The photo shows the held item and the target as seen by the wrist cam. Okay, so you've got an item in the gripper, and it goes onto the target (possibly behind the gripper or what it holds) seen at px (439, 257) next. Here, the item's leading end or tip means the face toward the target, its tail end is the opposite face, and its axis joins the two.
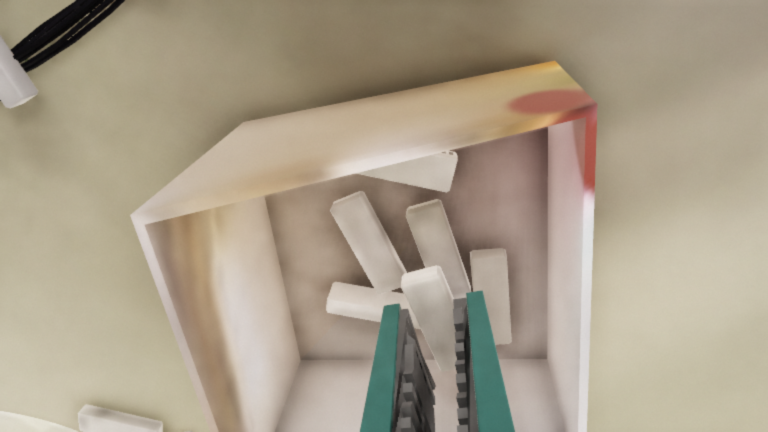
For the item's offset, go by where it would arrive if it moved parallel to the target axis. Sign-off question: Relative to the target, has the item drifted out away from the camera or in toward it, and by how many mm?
Out away from the camera, 7.1 mm
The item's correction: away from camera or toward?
Toward the camera.
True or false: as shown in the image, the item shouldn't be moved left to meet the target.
False
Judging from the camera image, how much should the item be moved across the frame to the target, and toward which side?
0.7 mm toward the left
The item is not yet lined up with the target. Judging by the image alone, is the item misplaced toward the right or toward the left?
Toward the right
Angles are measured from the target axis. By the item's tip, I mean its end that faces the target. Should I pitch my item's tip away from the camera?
Yes.
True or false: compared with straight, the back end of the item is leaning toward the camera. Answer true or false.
false
